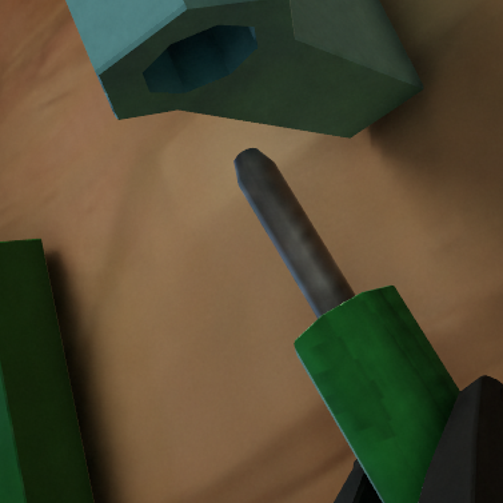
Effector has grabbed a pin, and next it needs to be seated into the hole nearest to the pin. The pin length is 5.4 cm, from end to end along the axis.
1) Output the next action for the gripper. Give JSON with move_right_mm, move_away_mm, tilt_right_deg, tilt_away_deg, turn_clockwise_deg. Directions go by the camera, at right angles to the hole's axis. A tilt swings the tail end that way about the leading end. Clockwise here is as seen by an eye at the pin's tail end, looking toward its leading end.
{"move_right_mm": -0.1, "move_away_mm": -9.9, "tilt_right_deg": -6, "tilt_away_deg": 0, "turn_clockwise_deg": 0}

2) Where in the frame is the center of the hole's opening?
(201, 60)

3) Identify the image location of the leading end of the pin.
(244, 154)

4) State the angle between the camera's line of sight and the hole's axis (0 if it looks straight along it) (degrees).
65 deg

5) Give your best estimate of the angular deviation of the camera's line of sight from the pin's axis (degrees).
69 deg

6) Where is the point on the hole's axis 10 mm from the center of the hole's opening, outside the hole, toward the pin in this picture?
(234, 133)

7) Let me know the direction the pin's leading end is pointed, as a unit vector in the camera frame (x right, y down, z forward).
[-0.49, -0.78, 0.40]

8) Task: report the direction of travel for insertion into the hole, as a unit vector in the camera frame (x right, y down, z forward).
[-0.39, -0.83, 0.40]

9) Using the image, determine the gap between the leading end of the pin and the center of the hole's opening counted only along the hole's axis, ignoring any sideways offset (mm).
9 mm

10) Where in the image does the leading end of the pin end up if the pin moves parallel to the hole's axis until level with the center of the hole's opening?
(216, 91)

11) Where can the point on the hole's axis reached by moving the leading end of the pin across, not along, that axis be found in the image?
(230, 125)
